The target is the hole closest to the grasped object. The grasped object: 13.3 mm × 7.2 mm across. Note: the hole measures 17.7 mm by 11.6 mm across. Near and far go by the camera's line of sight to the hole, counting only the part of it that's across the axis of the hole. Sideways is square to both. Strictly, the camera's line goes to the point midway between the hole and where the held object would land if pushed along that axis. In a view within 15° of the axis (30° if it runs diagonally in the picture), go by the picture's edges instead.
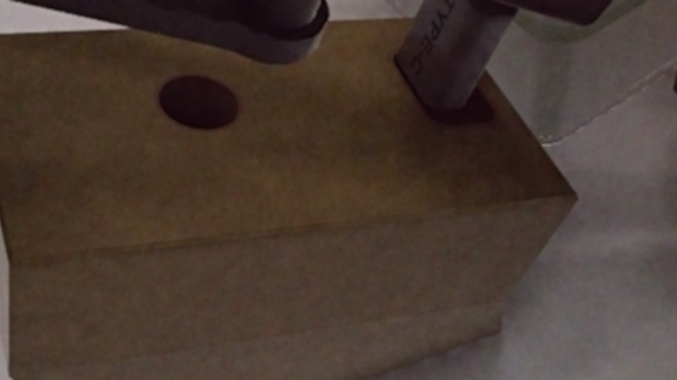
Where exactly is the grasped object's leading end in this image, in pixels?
[429, 80]
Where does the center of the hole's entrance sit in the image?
[442, 86]
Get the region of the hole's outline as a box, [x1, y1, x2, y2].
[386, 48, 501, 127]
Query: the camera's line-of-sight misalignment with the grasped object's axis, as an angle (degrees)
59.4
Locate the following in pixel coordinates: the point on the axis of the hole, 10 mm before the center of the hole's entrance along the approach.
[468, 31]
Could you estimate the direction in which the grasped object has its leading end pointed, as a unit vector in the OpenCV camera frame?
[-0.22, 0.62, 0.76]
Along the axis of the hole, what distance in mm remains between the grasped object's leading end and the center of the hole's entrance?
2 mm
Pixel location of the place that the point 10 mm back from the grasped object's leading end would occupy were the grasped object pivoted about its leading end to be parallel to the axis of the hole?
[455, 24]
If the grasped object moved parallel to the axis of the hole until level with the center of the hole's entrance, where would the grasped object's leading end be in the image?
[425, 88]
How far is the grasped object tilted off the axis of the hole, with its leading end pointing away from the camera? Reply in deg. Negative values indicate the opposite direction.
-2.5
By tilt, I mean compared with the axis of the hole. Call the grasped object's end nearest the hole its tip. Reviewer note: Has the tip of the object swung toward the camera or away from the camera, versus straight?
The tip has swung 2.5° toward the camera.
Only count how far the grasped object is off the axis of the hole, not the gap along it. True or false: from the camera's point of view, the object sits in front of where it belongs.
True
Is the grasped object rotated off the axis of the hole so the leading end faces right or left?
Left
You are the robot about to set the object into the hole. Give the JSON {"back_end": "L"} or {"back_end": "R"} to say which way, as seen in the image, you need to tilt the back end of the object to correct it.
{"back_end": "L"}
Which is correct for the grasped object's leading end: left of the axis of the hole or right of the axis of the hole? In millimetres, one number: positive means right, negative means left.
-2
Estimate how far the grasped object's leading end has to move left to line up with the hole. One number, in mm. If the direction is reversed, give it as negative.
-2
